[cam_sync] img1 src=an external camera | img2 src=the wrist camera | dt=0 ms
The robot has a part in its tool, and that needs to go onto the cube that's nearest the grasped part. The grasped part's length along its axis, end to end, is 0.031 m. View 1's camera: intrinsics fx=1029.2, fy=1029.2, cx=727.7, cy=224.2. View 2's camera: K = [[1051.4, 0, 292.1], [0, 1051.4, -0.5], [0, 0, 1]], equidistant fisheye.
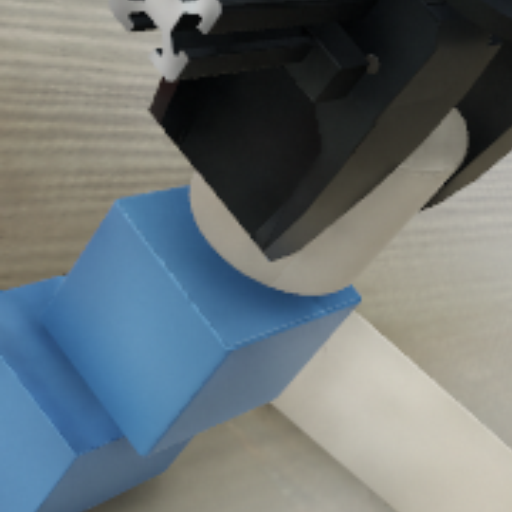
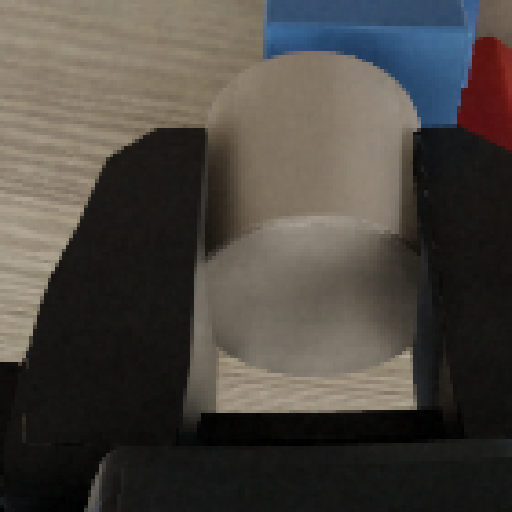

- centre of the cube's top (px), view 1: x=247, y=251
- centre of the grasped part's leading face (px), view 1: x=282, y=222
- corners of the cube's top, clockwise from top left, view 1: x=111, y=196, x=263, y=167, x=367, y=299, x=228, y=351
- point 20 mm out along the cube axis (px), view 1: x=311, y=168
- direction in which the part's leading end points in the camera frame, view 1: [-0.68, 0.60, 0.43]
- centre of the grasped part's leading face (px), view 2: x=312, y=134
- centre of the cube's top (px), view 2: x=361, y=111
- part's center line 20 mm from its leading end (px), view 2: x=314, y=240
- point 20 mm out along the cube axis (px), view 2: x=369, y=216
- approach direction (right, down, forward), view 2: [0.00, -0.57, 0.82]
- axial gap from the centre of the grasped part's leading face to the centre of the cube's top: 3 mm
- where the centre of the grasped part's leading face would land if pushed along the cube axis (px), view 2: x=312, y=121
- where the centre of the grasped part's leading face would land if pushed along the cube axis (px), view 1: x=274, y=232

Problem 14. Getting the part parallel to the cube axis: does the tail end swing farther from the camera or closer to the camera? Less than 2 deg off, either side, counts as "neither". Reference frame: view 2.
neither

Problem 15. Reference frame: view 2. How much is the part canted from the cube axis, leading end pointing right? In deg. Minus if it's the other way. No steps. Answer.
0

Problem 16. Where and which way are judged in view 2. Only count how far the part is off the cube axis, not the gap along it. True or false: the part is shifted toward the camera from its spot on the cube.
False

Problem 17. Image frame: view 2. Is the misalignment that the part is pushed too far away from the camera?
Yes

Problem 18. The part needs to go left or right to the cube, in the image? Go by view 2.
Right

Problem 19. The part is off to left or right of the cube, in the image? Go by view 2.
Left
